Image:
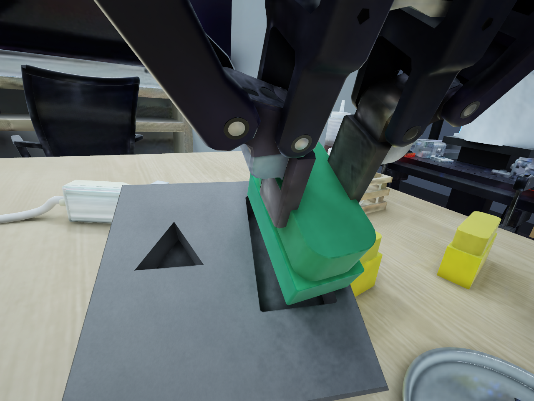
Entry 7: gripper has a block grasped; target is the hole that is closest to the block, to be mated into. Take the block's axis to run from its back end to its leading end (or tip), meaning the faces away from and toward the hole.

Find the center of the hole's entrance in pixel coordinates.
[285, 242]
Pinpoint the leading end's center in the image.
[293, 235]
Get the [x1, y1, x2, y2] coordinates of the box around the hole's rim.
[245, 193, 337, 312]
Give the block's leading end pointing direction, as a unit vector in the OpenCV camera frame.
[-0.15, 0.60, 0.79]
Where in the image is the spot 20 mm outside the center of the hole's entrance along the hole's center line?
[291, 218]
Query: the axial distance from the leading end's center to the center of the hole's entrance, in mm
5.2 mm
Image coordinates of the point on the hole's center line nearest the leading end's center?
[286, 236]
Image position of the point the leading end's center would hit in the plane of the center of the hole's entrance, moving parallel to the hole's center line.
[291, 241]
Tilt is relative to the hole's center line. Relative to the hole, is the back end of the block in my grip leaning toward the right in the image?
Yes
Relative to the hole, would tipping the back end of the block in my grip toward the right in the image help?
No
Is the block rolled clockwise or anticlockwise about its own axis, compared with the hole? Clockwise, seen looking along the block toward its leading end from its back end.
anticlockwise
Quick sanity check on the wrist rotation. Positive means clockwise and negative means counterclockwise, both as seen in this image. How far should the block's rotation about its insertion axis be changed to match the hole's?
10°
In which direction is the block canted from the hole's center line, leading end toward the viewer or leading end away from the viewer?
away
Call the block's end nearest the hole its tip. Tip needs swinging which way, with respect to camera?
Toward the camera.
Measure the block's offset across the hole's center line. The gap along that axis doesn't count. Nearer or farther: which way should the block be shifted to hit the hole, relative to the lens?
Nearer
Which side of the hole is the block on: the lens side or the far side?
the far side
